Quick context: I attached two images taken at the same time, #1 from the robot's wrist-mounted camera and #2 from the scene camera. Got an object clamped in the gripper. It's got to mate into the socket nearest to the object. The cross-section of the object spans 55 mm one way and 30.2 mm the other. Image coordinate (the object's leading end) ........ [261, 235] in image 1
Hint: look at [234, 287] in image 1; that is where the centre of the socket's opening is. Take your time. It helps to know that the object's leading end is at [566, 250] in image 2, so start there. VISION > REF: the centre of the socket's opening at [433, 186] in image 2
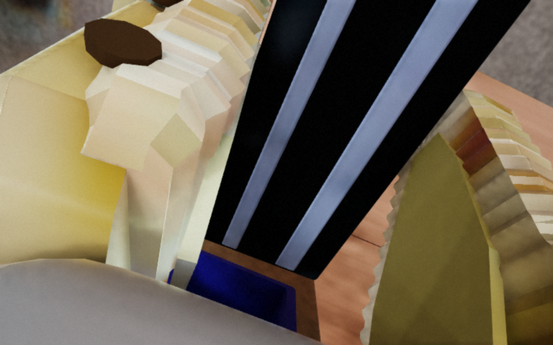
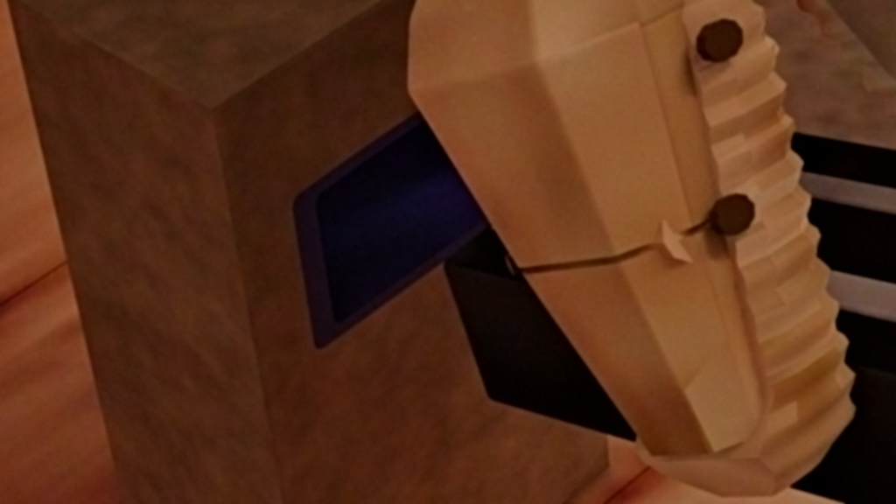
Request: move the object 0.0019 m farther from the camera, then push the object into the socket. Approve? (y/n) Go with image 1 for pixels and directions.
No. Swing the object's tail end 16 deg farther from the camera, pivoting on its leading end. Then make that move, and slide it straight in.
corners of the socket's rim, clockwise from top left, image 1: [190, 248], [286, 288], [286, 332], [170, 287]
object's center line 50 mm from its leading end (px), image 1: [308, 148]
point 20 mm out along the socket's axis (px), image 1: [250, 256]
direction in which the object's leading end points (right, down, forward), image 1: [-0.36, 0.75, 0.56]
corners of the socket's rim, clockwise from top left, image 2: [314, 195], [531, 47], [543, 177], [334, 327]
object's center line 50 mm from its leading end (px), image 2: [779, 299]
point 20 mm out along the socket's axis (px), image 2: [511, 229]
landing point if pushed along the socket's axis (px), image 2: [433, 177]
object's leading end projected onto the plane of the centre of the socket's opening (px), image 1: [233, 290]

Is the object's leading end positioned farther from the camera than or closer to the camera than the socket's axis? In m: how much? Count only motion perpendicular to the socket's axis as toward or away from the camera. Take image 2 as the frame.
closer, 0.0014 m
